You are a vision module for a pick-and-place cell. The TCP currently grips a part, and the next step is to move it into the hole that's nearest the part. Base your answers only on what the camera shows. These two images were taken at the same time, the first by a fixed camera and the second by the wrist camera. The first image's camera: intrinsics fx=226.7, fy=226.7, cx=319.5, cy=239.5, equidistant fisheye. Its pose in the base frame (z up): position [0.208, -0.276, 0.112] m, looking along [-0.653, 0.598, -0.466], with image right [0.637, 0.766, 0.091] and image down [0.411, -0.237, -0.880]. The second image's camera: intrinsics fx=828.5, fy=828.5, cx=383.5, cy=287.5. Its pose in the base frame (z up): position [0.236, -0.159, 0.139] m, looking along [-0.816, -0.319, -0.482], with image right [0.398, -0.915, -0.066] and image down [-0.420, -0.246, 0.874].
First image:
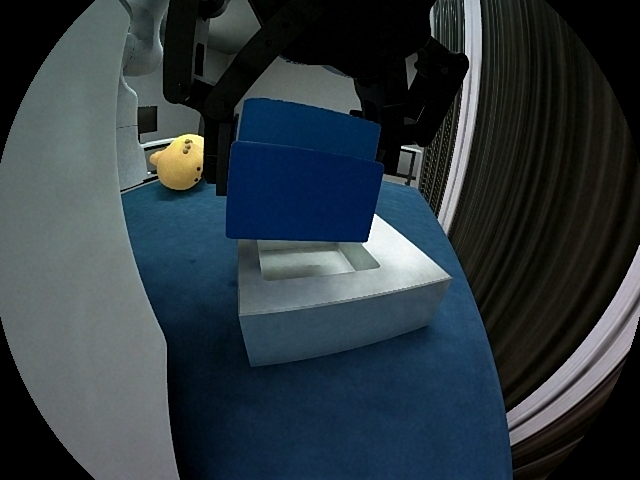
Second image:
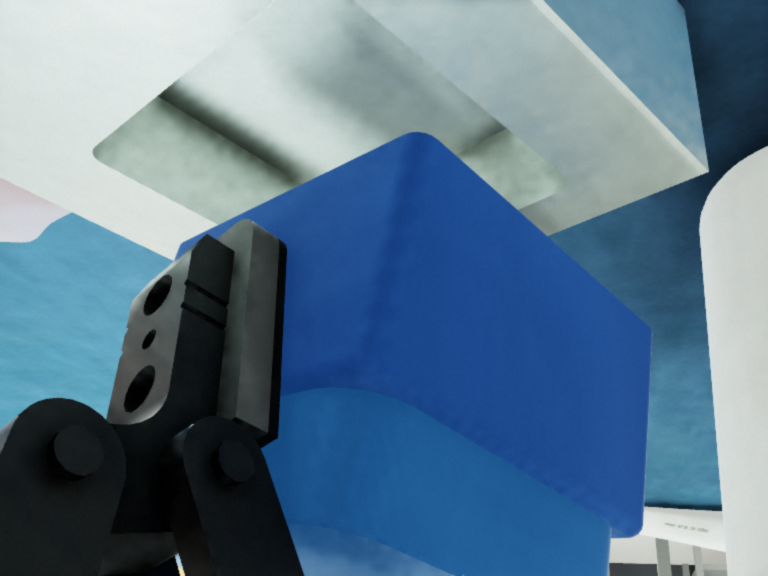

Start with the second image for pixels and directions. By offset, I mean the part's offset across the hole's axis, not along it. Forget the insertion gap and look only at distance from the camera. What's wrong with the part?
Too far from the camera.
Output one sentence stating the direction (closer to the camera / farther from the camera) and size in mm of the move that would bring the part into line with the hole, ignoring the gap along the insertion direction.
Move it 5.0 mm closer to the camera.
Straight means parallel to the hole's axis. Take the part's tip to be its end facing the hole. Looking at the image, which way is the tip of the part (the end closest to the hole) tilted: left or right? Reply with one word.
right
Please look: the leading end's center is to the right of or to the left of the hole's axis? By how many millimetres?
17.3 mm right
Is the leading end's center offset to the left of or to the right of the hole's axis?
right
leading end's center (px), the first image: x=289, y=217
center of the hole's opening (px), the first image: x=310, y=243
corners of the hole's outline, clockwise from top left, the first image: x=255, y=224, x=339, y=220, x=382, y=267, x=262, y=281
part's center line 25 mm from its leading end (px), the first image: x=295, y=172
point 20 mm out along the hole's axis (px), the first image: x=313, y=214
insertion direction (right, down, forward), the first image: [-0.09, 0.88, 0.47]
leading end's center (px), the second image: x=410, y=288
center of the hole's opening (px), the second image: x=328, y=169
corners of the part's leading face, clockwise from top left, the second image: x=173, y=245, x=422, y=123, x=660, y=334, x=402, y=385
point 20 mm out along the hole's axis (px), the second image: x=317, y=258
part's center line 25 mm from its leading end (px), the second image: x=383, y=413
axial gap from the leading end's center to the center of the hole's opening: 21.7 mm
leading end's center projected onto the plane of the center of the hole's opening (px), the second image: x=415, y=192
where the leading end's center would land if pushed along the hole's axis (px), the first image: x=288, y=251
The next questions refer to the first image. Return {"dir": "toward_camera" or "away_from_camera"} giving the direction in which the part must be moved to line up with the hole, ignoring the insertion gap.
{"dir": "away_from_camera"}
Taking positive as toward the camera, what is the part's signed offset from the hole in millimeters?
+11.7 mm
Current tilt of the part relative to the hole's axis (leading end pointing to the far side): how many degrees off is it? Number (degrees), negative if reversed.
-6
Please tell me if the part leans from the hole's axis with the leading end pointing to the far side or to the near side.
near side
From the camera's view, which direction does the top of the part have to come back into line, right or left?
Left
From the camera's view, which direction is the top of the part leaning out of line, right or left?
Right
